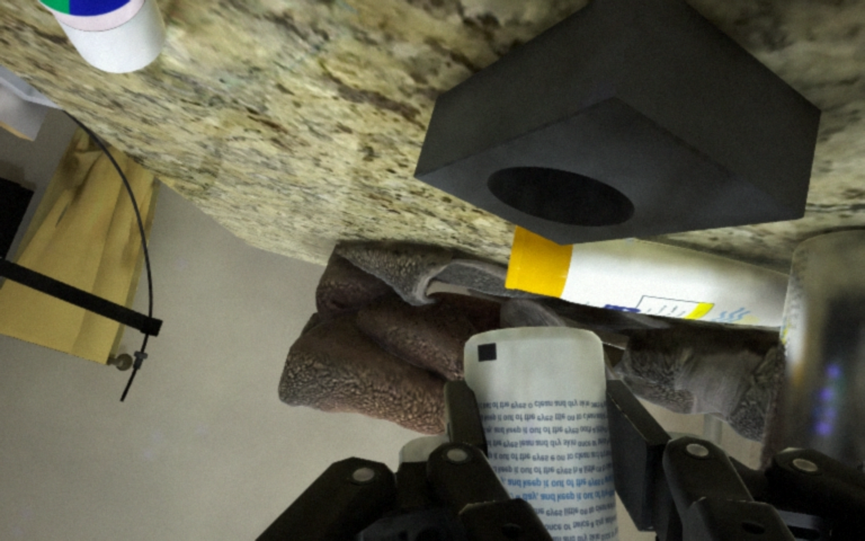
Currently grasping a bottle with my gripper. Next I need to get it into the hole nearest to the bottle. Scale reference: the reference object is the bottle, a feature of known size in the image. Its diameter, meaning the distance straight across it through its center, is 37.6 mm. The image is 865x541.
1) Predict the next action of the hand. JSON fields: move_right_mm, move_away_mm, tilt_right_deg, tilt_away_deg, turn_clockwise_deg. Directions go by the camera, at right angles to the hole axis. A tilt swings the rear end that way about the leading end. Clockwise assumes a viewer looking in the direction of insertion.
{"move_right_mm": -1.7, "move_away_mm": -11.7, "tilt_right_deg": -17, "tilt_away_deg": 1, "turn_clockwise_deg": 0}
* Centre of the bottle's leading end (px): [531, 334]
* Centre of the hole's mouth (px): [558, 199]
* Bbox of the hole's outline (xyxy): [486, 166, 634, 226]
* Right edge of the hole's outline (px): [633, 215]
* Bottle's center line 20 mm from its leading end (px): [535, 408]
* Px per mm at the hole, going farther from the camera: 1.3
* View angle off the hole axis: 70 deg

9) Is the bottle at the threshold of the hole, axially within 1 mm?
No
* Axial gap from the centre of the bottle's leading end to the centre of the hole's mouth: 36.0 mm
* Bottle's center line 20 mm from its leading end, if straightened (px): [513, 405]
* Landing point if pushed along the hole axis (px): [560, 214]
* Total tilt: 17 deg
